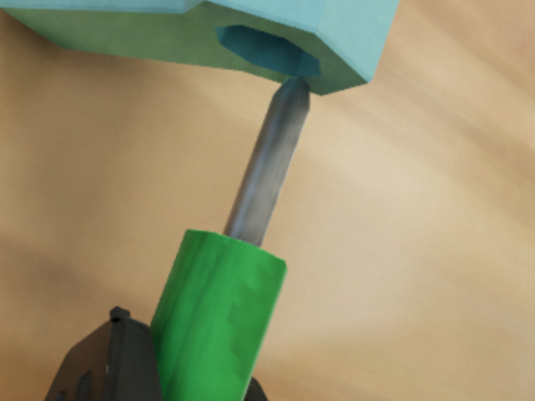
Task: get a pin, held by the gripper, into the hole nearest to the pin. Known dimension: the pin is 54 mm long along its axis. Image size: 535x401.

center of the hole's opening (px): (268, 51)
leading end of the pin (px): (299, 81)
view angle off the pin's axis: 71°
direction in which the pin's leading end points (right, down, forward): [0.32, -0.91, 0.27]
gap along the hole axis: 1 mm
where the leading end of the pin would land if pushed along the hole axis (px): (300, 77)
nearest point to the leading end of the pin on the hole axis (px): (266, 56)
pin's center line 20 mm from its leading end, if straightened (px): (247, 224)
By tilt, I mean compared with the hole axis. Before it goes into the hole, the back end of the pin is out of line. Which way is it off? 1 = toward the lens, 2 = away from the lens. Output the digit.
1
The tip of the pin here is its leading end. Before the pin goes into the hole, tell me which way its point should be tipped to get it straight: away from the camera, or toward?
Toward
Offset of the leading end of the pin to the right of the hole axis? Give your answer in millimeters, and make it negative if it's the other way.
5
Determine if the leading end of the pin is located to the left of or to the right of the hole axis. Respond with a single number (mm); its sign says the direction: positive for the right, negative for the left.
5
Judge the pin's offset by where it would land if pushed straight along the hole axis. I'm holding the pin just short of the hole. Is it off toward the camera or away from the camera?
It's off away from the camera.
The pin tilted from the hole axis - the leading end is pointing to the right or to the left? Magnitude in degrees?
0°
